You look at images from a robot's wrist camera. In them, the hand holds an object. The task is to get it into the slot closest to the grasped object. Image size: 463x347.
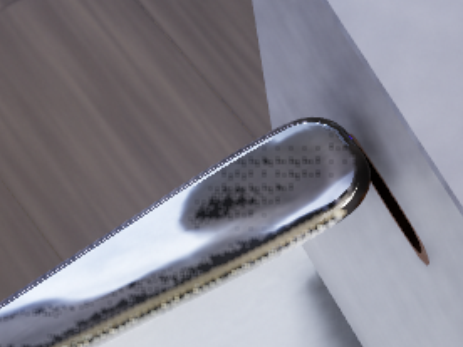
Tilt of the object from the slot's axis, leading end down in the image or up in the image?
up

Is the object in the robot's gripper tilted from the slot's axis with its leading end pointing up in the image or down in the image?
up

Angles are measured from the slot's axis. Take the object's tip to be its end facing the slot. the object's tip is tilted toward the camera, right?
yes

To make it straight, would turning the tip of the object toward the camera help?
No

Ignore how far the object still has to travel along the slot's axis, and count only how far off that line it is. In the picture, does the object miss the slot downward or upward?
It misses upward in the picture.

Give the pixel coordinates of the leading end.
(358, 145)

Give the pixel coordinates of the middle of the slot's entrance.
(388, 199)

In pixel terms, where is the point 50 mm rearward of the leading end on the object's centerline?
(76, 307)

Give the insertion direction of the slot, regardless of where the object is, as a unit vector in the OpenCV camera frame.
[0.89, -0.43, 0.15]

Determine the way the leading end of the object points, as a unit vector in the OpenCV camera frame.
[0.86, -0.49, 0.11]

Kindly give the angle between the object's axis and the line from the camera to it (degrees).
81°

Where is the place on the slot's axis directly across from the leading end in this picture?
(382, 202)

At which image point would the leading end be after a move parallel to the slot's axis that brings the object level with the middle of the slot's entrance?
(364, 142)
